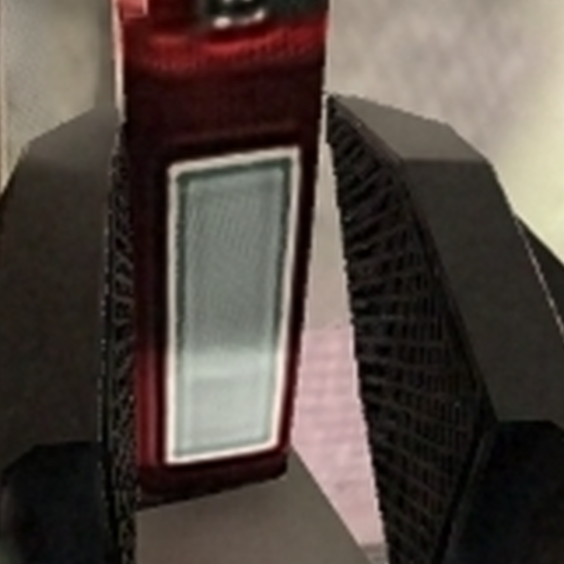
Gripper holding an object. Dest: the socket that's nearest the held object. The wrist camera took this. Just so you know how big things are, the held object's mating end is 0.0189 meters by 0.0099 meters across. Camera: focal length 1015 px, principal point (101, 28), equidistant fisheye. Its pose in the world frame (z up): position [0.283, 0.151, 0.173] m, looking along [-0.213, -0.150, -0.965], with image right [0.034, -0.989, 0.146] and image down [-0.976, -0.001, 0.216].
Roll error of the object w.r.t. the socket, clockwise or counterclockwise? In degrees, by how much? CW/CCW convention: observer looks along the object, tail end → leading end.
8° clockwise
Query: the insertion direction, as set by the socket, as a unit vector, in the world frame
[-0.99, -0.12, 0.00]
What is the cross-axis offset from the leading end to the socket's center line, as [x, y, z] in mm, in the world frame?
[-0.3, 2.7, -1.0]
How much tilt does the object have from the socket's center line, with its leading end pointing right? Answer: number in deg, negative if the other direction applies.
-2
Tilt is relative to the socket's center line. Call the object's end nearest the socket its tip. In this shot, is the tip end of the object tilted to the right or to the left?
It's tilted to the left.
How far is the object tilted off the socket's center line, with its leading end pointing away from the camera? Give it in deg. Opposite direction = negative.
+12
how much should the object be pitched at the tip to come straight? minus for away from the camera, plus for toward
+12°
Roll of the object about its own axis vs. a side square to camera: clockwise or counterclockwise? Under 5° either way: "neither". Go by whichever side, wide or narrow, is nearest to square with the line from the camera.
counterclockwise
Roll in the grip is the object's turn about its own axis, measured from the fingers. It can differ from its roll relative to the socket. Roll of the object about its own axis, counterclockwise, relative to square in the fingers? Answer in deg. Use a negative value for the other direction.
+7
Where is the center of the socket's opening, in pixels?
(186, 474)
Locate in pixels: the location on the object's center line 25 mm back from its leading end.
(209, 327)
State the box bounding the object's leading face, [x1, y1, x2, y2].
[130, 430, 287, 505]
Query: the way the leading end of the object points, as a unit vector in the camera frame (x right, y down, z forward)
[0.06, 0.90, 0.43]
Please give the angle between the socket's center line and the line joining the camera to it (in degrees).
51
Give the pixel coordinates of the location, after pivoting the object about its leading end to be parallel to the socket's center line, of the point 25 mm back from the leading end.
(200, 300)
